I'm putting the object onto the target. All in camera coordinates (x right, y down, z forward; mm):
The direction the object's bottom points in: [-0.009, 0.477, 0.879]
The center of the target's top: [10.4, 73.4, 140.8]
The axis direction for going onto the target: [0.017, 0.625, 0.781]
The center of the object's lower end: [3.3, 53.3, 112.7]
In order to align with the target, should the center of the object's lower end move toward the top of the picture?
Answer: yes
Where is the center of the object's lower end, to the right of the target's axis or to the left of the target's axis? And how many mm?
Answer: 6.4 mm left
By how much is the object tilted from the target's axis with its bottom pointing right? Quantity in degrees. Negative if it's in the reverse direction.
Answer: -1
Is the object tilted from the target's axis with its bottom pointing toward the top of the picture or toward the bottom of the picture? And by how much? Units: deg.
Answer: 10° up
